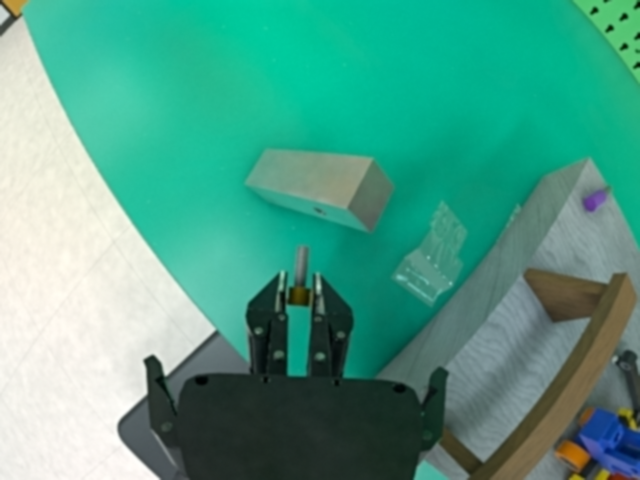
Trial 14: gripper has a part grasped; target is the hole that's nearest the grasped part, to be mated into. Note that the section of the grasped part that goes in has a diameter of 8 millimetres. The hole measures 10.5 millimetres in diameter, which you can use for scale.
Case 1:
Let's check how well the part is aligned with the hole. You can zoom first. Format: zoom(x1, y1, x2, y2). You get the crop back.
zoom(240, 180, 370, 310)
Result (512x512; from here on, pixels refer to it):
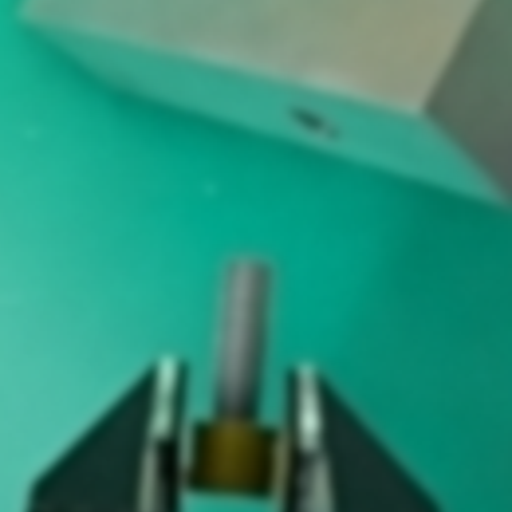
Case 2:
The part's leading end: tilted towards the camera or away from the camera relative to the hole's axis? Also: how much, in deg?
Away, 6°
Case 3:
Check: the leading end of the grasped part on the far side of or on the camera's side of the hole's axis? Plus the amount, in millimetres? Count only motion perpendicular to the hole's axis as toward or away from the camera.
Unclear from this view: probably between 7.0 mm to the camera's side and 7.0 mm to the far side. A closer look or another angle would help.
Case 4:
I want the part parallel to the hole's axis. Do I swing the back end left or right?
Left
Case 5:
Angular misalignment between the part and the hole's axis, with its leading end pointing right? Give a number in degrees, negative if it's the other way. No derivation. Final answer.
-23
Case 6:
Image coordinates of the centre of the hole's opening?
(313, 123)
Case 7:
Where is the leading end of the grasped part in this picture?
(250, 262)
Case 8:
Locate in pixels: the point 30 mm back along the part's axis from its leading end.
(233, 445)
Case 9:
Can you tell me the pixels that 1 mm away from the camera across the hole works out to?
1.3
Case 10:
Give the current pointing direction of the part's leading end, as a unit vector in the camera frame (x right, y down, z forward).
[0.08, -0.98, 0.21]
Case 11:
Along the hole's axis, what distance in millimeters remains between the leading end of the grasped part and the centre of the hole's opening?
26.8 mm
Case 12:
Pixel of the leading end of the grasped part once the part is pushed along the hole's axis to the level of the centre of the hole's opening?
(326, 122)
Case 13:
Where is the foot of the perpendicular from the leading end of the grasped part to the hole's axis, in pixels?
(238, 259)
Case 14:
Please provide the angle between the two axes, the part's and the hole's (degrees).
23°
